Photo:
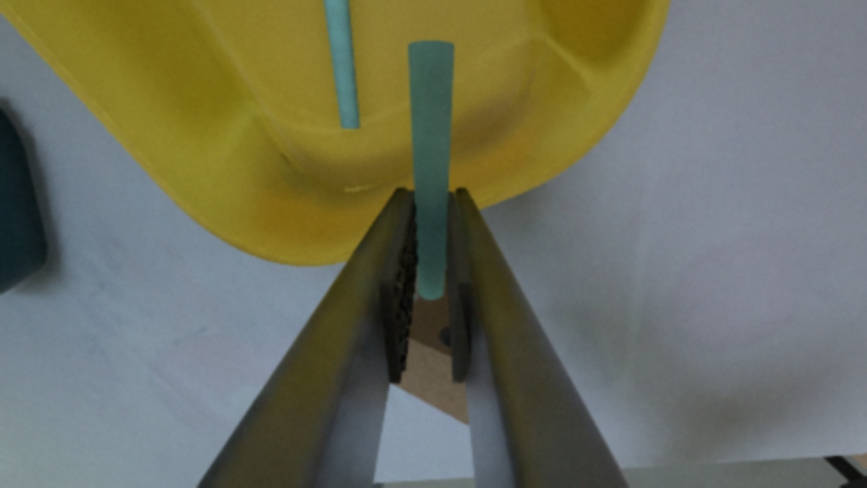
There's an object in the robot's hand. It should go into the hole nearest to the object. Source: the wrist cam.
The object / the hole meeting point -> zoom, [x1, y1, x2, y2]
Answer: [320, 180, 570, 430]
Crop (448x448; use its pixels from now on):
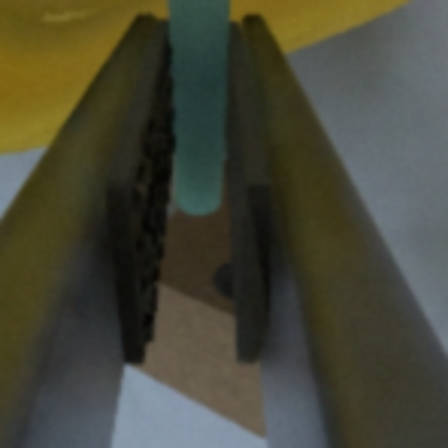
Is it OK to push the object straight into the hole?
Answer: No. Swing the object's back end 2 degrees further from the camera, pivoting on its leading end. Move the object 10 mm to the right and 10 mm further from the camera. Then guide it straight in.
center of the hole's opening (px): (239, 280)
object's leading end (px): (199, 201)
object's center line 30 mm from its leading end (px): (198, 65)
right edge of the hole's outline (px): (260, 281)
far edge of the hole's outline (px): (239, 264)
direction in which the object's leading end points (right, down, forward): [0.00, 0.87, 0.49]
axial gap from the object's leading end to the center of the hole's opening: 32 mm
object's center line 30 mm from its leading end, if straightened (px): (200, 63)
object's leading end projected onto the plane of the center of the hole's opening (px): (197, 309)
